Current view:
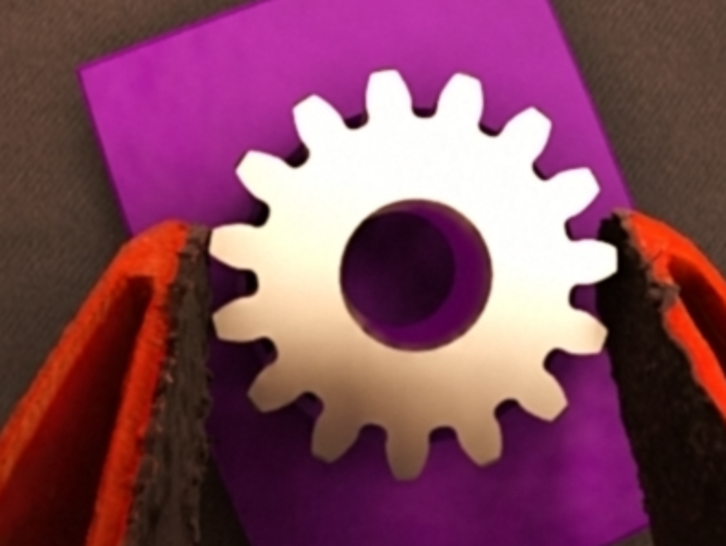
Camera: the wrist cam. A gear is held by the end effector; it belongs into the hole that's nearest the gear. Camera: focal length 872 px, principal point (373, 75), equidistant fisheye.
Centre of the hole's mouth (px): (409, 277)
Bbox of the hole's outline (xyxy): [236, 107, 576, 446]
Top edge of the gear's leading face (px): (396, 106)
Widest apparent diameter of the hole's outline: 342 px
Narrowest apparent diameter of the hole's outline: 337 px
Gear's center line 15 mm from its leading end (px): (407, 272)
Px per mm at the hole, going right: 7.6
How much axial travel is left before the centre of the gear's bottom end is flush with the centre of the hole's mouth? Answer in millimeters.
Hard to tell from nearly end-on: roughly 0 to 4 mm. A side view would help.
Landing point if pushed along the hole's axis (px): (395, 268)
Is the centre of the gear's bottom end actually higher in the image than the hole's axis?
Yes
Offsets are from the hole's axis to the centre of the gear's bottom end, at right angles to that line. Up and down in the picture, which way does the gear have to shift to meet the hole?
Down
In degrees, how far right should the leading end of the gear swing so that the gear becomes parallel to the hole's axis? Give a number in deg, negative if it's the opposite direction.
0
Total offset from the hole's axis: 2.2 mm
